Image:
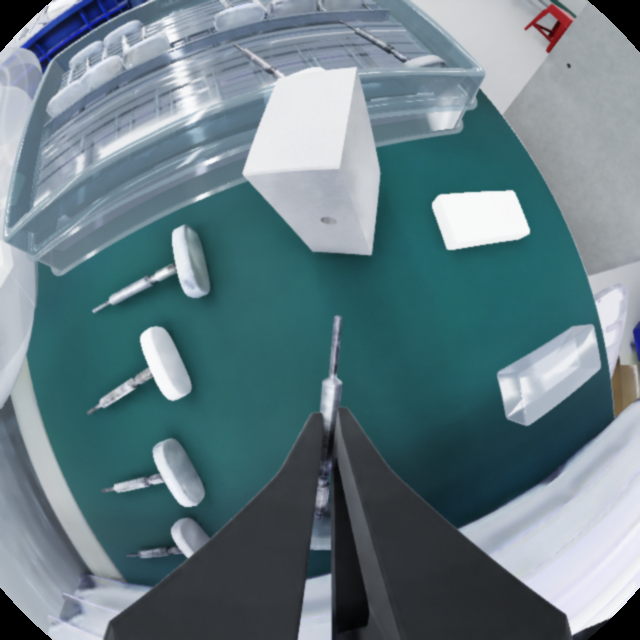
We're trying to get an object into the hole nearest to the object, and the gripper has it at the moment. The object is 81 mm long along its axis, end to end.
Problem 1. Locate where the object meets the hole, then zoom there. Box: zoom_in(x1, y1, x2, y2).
zoom_in(140, 20, 530, 410)
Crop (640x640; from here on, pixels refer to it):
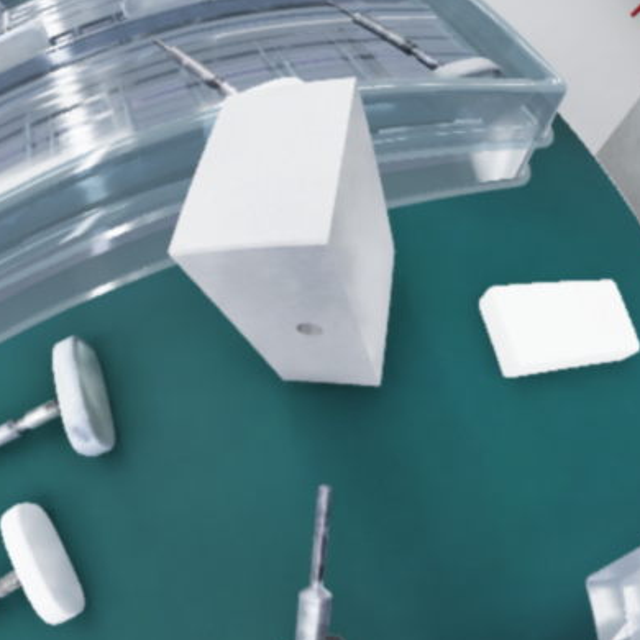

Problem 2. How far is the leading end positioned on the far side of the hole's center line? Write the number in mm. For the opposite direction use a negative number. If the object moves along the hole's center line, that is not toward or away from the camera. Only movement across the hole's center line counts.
-20

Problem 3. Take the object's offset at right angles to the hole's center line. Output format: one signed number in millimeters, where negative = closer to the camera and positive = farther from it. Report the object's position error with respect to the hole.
-20

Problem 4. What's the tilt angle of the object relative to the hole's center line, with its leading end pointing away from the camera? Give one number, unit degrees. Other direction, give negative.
-10.6

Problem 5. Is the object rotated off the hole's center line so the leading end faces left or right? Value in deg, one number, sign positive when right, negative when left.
-4.4

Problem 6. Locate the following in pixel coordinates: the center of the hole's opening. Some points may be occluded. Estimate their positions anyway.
x=309, y=329

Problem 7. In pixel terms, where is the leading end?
x=325, y=485

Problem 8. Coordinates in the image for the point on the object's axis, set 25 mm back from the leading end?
x=312, y=625

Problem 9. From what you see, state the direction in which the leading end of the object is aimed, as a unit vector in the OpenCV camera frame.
[0.08, -0.99, -0.09]

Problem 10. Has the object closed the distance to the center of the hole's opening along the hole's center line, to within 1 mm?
No

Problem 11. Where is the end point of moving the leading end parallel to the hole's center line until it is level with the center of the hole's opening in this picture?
x=353, y=292

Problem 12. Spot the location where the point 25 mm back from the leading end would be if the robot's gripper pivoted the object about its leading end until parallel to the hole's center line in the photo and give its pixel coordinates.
x=302, y=631
